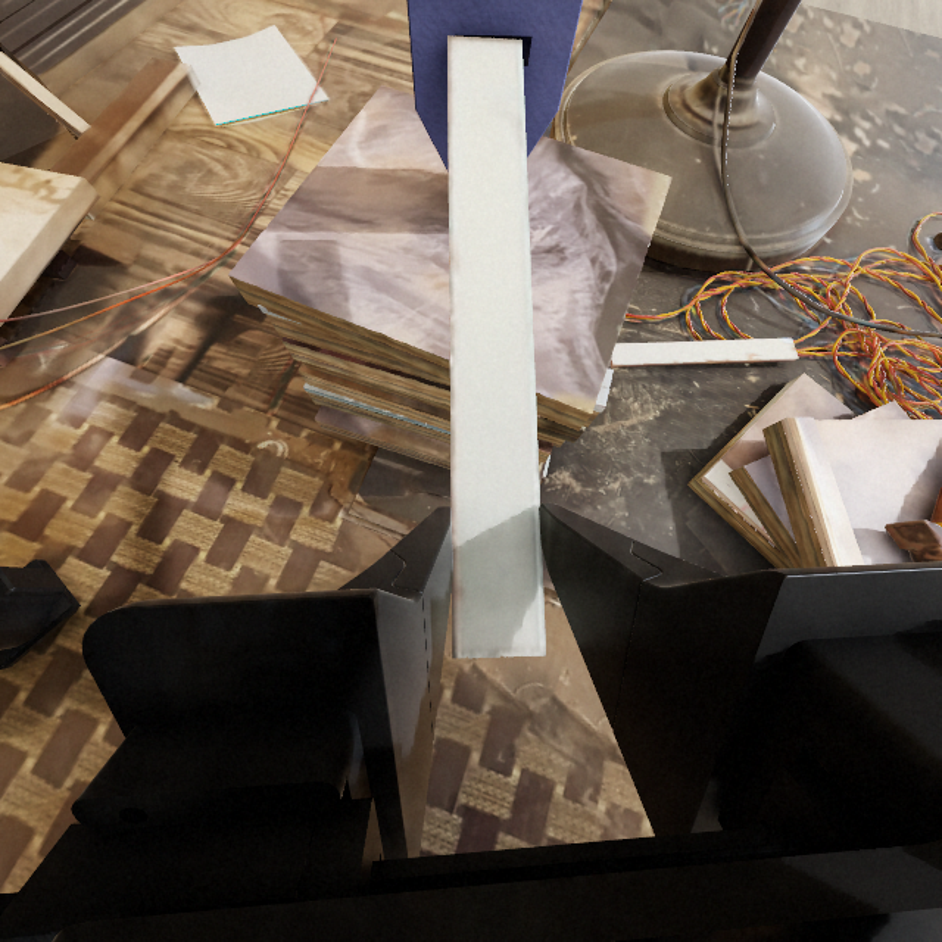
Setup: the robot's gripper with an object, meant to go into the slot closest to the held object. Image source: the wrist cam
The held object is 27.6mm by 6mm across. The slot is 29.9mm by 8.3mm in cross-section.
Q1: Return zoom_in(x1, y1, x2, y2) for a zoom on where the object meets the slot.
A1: zoom_in(310, 0, 690, 380)
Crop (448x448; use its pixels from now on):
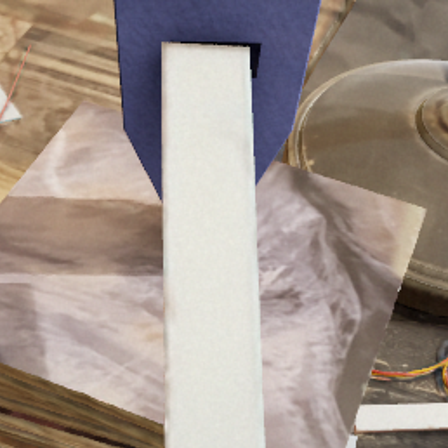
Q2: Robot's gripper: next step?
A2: Tilt the object's rear end 7° to the right and 9° nearer to the camera, pivoting on its leading end. Move the object 3 mm to the right and 5 mm further from the camera. Then guide it straight in.
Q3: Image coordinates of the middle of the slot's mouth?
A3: (214, 60)
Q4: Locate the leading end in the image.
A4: (204, 56)
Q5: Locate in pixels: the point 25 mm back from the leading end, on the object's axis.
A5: (206, 124)
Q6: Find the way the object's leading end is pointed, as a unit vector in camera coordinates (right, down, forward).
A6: [-0.02, -0.99, 0.12]
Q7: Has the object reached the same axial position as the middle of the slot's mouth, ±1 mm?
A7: No
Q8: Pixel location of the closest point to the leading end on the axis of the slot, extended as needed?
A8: (217, 73)
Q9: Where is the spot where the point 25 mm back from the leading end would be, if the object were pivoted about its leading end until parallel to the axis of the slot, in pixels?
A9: (213, 105)
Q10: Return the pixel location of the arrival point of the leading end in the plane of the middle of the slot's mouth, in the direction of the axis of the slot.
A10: (202, 43)
